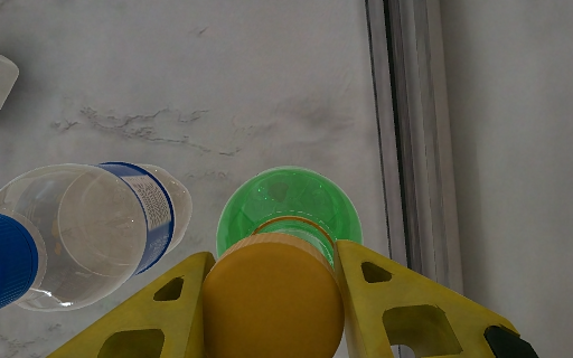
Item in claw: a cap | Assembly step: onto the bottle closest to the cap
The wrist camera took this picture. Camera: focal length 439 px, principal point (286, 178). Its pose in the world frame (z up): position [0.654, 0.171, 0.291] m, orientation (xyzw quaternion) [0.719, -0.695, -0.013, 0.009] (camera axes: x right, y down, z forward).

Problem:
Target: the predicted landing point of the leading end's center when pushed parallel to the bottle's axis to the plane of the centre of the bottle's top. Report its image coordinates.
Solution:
(275, 275)
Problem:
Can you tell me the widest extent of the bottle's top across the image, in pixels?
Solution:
92
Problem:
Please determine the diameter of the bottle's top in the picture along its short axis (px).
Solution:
90
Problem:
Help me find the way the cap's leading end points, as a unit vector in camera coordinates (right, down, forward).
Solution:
[0.02, -0.01, 1.00]
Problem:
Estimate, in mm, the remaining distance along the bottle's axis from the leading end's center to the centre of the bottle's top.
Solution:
Can't tell exactly from nearly end-on: about 17 to 31 mm. A side view would help.
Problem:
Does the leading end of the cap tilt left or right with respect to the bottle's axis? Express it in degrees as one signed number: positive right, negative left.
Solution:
+1
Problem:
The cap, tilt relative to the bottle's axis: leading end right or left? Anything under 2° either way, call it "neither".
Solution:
neither
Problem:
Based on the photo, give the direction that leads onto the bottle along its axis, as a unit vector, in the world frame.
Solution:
[0.00, 0.00, -1.00]
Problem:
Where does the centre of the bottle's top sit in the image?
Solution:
(289, 276)
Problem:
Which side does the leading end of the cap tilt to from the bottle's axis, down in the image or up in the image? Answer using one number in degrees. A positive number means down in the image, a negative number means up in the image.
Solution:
+1
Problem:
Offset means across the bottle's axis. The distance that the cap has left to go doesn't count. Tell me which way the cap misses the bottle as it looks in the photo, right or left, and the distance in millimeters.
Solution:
Left, 3.8 millimeters
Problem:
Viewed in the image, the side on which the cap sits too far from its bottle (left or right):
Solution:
Left
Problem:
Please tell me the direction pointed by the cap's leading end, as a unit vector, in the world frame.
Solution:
[-0.02, -0.01, -1.00]
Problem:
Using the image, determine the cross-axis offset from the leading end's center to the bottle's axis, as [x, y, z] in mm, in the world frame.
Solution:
[-0.3, -3.8, 0.0]
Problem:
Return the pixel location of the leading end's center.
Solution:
(272, 299)
